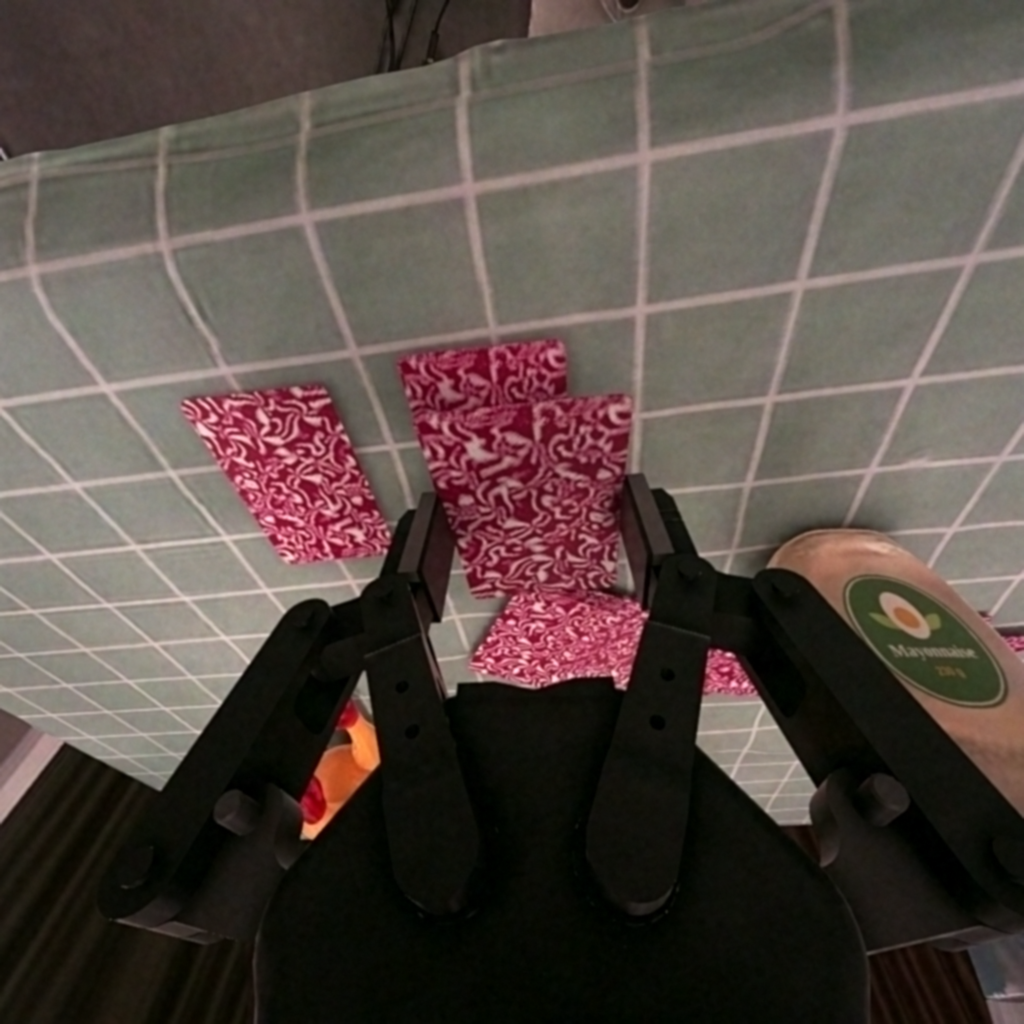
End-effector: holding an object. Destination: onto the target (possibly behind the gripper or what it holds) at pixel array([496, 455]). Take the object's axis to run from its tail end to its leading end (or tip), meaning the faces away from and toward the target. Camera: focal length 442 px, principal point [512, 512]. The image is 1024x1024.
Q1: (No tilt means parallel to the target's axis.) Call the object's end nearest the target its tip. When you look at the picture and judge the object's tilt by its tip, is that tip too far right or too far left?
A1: The tip is too far left.

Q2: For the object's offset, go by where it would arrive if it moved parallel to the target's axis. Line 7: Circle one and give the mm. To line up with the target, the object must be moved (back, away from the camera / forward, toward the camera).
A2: Back, away from the camera, 2 mm

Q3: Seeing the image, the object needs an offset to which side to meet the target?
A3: The left

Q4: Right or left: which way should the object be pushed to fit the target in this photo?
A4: It should be pushed to the left.

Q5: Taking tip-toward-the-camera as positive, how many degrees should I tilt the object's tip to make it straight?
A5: -6 degrees

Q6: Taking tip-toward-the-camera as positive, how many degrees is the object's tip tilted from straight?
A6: 6 degrees
